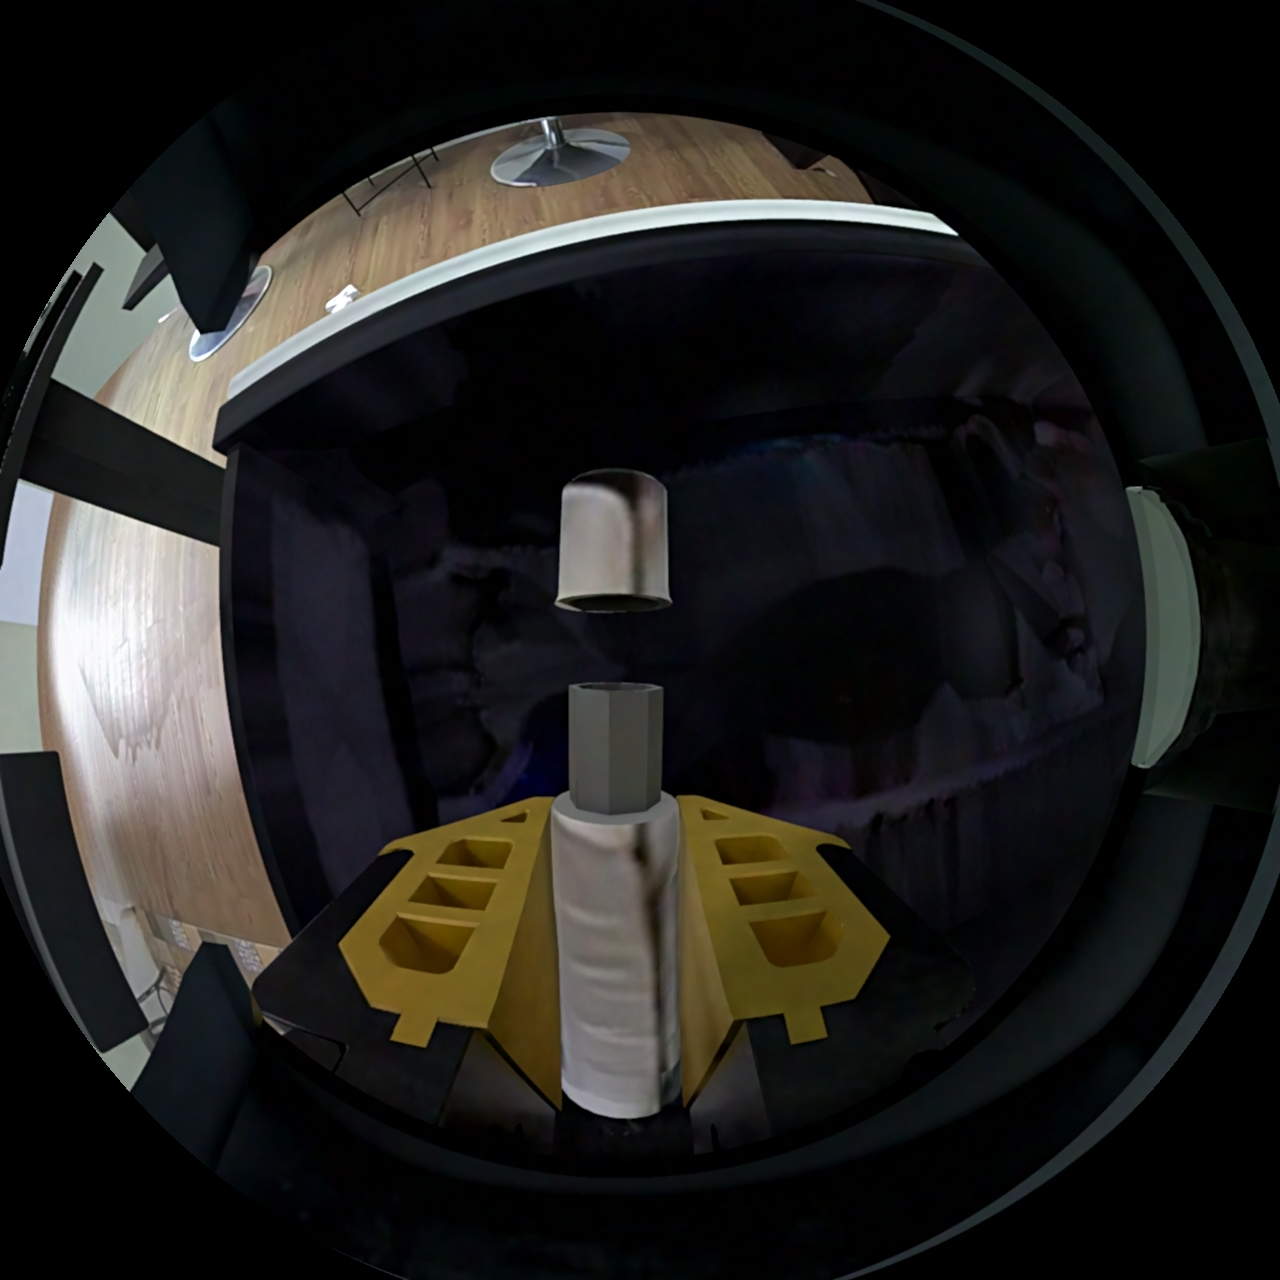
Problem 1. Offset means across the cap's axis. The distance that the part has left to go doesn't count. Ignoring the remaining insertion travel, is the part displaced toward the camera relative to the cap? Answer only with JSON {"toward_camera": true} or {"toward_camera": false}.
{"toward_camera": true}
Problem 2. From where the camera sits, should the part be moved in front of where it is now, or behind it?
behind
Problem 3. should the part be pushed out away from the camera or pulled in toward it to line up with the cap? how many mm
pushed out away from the camera, 7.1 mm
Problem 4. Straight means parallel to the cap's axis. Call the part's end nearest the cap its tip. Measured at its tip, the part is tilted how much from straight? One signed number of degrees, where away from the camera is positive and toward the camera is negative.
-4°
